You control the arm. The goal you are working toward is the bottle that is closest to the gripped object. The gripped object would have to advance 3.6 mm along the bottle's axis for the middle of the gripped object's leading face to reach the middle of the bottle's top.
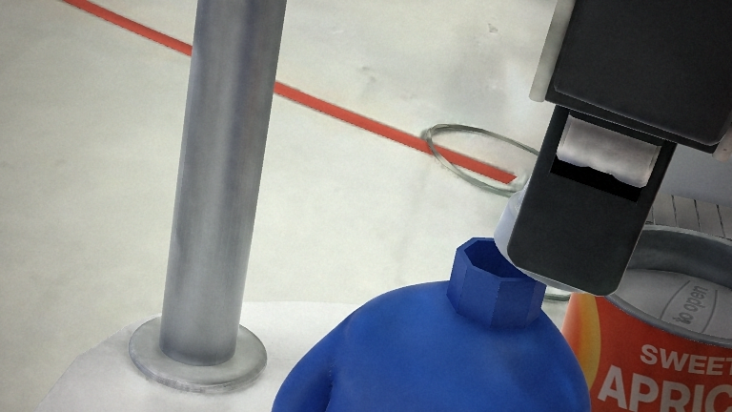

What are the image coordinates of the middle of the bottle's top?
[504, 258]
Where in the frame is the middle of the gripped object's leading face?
[549, 258]
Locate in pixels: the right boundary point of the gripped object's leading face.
[605, 282]
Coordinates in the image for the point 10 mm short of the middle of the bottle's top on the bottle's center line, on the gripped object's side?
[514, 215]
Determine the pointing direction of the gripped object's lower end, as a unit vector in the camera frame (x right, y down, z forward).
[-0.33, 0.83, 0.45]
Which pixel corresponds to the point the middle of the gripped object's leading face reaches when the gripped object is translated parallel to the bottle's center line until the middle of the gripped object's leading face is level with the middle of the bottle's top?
[544, 273]
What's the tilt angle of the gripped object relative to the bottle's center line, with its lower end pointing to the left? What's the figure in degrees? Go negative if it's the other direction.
10
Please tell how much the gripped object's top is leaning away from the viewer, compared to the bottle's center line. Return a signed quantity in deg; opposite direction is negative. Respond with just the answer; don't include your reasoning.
-1
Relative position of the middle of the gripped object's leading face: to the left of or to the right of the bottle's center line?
right
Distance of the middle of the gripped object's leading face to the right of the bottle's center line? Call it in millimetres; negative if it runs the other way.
8.8
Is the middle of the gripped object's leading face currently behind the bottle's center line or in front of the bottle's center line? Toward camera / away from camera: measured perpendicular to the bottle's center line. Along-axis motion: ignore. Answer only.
in front
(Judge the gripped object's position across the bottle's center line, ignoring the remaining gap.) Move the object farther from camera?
Yes
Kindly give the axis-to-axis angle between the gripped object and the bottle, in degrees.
10°
